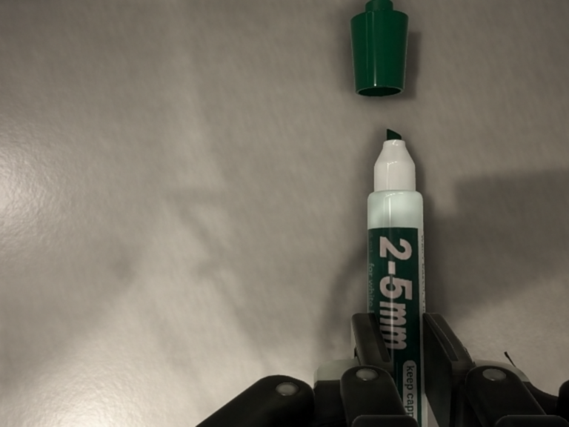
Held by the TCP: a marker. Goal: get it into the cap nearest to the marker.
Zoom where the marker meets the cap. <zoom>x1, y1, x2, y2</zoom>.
<zoom>290, 40, 480, 230</zoom>
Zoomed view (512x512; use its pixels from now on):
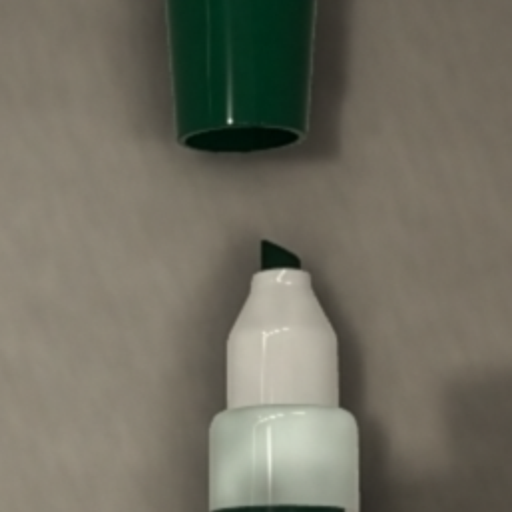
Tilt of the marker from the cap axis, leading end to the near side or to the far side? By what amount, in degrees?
Far side, 8 degrees
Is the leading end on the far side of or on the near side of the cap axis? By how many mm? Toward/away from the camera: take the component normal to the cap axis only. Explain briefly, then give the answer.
Leading end at (272,238), cap at (241,139)
Gap along the axis ≈ 11.2 mm
Pushed straight in, it lands at (272,146)
Its miss has a component of 8.3 px to the far side
Scale that way ≈ 1.79 px/mm
Offset = 8.3 / 1.79 = 4.6 mm
Final answer: Far side, 4.6 mm
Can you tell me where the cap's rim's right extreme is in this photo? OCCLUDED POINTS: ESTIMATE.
(299,137)
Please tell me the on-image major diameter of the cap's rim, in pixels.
114 px
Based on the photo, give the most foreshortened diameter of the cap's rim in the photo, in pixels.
25 px
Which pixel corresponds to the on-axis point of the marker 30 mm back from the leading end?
(275,484)
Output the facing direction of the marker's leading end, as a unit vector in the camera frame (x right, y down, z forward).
[0.01, -0.99, 0.13]
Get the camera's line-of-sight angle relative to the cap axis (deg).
78 degrees
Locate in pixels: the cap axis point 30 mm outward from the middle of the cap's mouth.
(242,392)
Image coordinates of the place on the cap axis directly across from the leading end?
(241,234)
